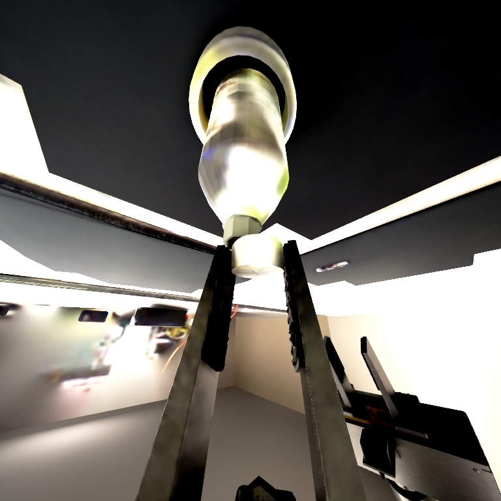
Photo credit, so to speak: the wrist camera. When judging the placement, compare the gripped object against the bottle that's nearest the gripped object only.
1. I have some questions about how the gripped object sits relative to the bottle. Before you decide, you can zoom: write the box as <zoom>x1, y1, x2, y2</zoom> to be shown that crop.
<zoom>180, 180, 310, 310</zoom>
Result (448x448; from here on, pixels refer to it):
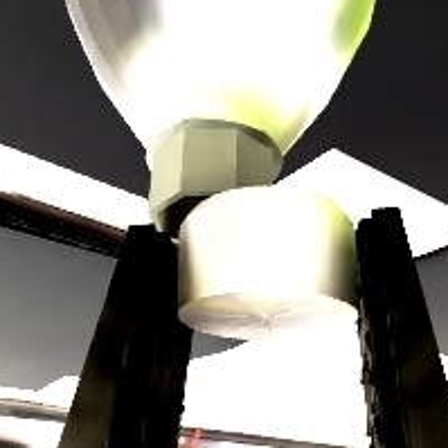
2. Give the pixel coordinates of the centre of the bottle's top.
(213, 223)
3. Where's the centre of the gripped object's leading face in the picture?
(267, 223)
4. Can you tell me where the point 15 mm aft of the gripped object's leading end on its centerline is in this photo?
(267, 310)
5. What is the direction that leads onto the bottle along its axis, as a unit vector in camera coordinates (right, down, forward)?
[0.01, -0.89, 0.45]
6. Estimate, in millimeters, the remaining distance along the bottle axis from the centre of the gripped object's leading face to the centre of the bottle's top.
3.4 mm
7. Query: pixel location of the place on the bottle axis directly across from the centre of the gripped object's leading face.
(212, 240)
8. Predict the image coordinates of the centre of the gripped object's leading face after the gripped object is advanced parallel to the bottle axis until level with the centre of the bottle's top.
(266, 205)
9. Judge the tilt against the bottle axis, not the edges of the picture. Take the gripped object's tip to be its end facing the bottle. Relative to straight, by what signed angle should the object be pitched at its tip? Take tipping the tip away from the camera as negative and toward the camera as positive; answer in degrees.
-3°
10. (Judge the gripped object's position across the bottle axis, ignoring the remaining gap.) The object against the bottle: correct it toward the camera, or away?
away
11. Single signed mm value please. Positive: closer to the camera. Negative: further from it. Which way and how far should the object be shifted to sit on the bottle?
-6.4
